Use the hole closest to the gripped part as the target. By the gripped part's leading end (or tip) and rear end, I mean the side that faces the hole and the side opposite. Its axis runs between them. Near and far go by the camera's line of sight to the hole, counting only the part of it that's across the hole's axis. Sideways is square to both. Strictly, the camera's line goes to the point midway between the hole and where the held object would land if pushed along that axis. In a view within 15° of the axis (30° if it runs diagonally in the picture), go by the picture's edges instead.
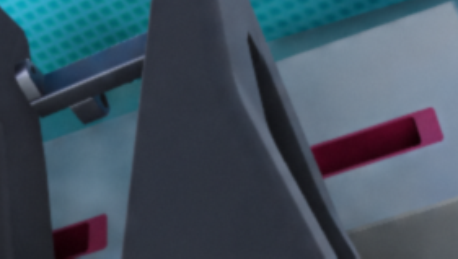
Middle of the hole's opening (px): x=321, y=160
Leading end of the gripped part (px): x=153, y=92
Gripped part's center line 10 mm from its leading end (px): x=118, y=43
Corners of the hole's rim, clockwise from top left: x=228, y=176, x=413, y=115, x=422, y=143, x=231, y=205
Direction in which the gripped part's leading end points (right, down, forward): [0.41, 0.71, 0.57]
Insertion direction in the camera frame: [0.40, 0.71, 0.58]
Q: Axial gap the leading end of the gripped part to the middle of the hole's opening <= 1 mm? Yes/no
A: No
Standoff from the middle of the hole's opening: 21.8 mm
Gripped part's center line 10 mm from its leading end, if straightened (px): x=119, y=43
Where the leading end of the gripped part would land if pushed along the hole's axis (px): x=218, y=185
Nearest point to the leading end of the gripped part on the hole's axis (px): x=266, y=62
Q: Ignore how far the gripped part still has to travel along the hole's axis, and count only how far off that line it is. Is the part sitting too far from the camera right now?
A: Yes
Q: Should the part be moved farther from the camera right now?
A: No
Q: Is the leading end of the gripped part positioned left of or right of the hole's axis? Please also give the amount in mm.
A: Left, 14.0 mm
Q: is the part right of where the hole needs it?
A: no
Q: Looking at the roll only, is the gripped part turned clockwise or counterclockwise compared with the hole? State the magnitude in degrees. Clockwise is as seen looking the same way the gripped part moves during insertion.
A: Counterclockwise, 3 degrees
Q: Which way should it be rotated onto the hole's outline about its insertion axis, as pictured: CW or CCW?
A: CW
